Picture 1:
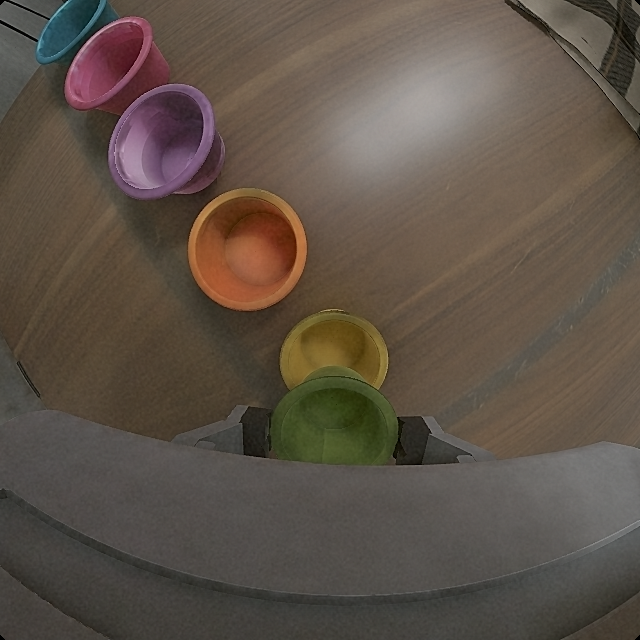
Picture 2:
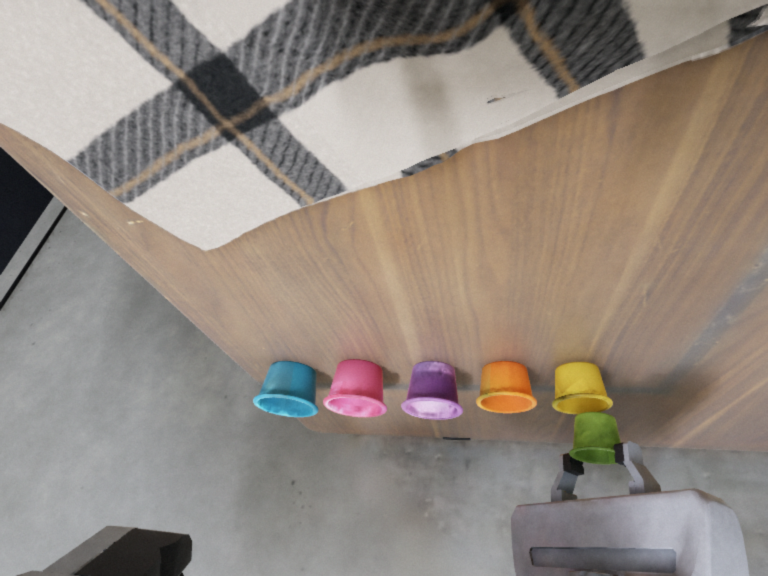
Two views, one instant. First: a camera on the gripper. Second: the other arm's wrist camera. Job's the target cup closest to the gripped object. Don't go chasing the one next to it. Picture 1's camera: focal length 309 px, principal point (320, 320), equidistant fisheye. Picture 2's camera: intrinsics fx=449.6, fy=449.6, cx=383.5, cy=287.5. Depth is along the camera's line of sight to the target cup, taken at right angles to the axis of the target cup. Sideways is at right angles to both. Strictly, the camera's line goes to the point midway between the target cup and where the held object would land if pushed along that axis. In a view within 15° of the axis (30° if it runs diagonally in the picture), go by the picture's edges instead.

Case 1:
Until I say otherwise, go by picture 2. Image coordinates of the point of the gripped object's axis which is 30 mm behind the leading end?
(597, 448)
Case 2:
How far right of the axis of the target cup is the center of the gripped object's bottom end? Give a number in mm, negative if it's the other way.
10.0
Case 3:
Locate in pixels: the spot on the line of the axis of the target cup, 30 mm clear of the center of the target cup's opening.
(586, 436)
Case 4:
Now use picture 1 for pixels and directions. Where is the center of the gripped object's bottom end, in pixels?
(334, 399)
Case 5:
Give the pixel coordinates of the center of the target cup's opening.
(334, 365)
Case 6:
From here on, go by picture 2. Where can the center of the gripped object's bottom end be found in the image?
(594, 418)
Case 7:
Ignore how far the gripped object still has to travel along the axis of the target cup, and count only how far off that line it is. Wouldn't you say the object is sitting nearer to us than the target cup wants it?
No
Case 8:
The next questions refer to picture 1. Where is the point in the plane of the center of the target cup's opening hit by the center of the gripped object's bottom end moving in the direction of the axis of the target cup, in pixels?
(333, 391)
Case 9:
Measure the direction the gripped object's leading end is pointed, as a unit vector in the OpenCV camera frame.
[0.04, -0.15, 0.99]
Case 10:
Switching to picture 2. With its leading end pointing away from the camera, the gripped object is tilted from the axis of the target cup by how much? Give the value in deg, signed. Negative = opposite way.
3
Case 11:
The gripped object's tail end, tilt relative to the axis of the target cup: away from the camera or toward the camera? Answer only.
toward
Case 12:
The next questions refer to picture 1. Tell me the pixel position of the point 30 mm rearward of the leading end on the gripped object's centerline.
(334, 428)
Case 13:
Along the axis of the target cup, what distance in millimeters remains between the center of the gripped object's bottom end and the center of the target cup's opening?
9.3 mm
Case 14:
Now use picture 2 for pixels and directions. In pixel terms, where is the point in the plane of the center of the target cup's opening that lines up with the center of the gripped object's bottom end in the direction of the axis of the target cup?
(593, 409)
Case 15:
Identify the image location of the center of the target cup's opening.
(581, 405)
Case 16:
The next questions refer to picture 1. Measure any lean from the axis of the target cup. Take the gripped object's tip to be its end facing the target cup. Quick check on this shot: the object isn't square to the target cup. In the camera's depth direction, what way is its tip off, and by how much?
Away from the camera, 5°
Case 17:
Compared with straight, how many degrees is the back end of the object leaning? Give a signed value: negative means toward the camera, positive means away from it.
-5°
